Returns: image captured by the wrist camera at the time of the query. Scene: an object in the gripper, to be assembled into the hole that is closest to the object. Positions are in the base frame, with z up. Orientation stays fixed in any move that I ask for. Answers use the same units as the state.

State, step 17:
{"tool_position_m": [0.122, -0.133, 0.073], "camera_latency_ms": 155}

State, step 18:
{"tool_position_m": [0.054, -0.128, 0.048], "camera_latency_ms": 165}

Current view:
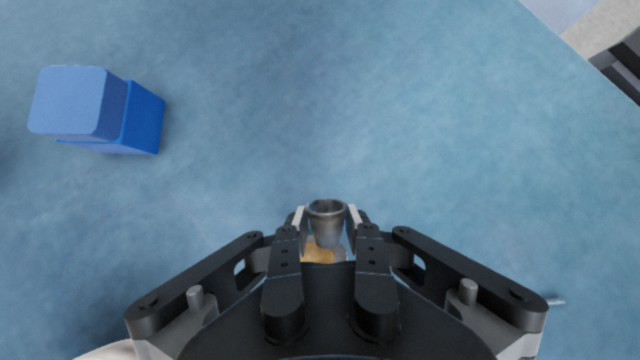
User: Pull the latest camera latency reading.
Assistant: 165 ms

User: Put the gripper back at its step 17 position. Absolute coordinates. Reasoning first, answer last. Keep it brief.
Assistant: Now at [0.054, -0.128, 0.048]
Move by [0.068, -0.005, 0.025]
x: 0.054 + 0.068 = 0.122
y: -0.128 - 0.005 = -0.133
z: 0.048 + 0.025 = 0.073
Answer: [0.122, -0.133, 0.073]
